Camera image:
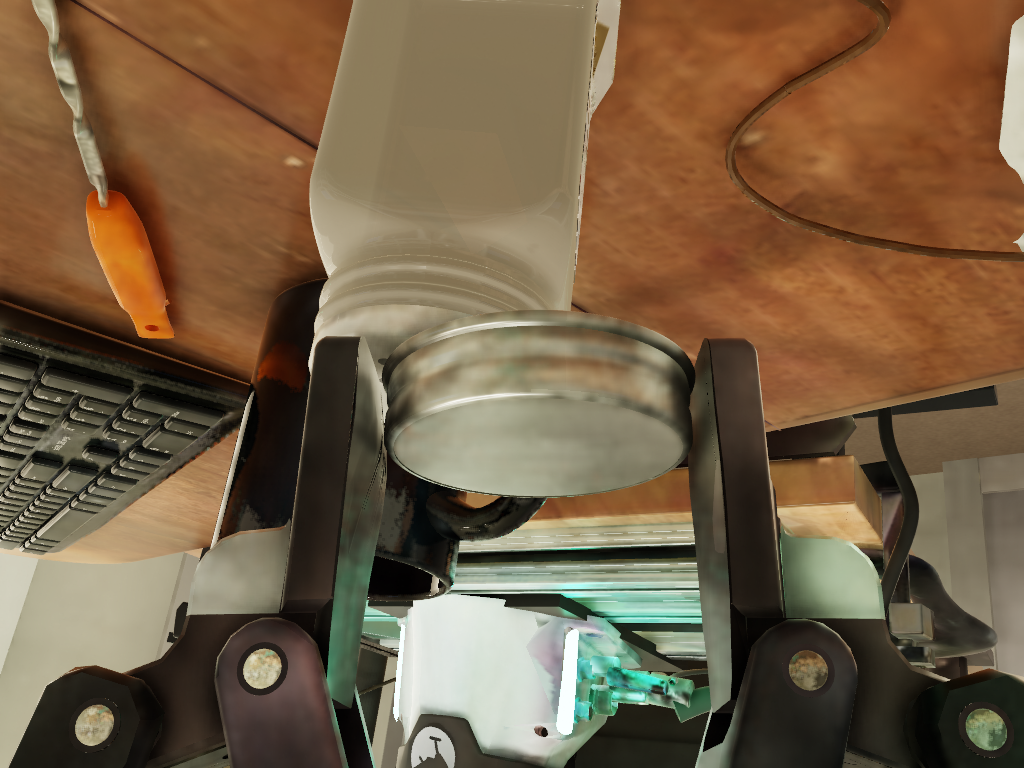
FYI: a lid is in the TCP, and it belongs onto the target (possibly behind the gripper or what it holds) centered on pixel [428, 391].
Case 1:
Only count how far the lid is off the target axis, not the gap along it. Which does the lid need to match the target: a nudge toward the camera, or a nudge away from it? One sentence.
It needs a nudge away from the camera.
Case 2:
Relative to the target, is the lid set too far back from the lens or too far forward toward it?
Too far forward toward the lens, 17.0 mm.
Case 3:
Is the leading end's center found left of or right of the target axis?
Right
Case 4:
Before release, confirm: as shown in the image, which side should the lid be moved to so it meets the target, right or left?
Left
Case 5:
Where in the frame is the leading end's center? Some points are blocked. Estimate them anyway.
(537, 380)
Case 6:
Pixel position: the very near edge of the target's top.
(429, 337)
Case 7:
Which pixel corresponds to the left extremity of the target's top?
(306, 374)
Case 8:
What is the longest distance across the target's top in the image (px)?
244 px
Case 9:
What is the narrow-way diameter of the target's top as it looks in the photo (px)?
96 px
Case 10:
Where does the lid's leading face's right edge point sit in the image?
(690, 387)
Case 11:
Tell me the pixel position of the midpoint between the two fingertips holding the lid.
(538, 351)
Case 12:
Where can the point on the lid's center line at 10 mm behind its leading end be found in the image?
(537, 446)
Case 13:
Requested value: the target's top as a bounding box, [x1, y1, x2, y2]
[306, 334, 548, 437]
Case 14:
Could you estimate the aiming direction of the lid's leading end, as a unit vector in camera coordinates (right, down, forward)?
[0.01, -0.91, 0.40]
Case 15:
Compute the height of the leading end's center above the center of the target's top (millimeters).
3.1 mm
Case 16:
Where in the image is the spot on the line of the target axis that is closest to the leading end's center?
(425, 409)
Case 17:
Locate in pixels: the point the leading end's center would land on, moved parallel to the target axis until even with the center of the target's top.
(540, 361)
